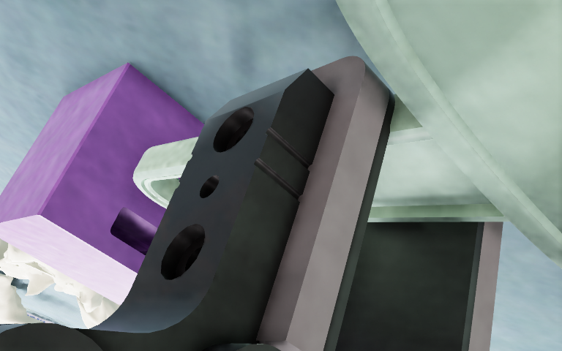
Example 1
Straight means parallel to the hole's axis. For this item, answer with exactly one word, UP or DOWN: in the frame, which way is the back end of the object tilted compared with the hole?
DOWN
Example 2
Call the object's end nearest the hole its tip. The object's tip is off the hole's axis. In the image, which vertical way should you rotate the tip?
Down
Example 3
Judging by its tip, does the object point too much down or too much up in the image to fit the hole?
up
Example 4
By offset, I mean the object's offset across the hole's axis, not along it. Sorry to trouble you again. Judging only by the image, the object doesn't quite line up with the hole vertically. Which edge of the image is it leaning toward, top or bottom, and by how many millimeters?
Top, 11.9 mm
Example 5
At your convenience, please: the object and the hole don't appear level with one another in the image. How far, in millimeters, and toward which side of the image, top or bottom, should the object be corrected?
Toward the bottom, 11.9 mm
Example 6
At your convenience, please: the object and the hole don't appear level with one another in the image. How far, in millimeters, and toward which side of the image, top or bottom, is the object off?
Toward the top, 11.9 mm
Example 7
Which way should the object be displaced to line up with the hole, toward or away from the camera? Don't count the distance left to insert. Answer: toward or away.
away
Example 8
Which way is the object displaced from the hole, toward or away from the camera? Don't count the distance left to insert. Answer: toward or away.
toward
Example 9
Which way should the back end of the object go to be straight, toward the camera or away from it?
Away from the camera, by 2°.
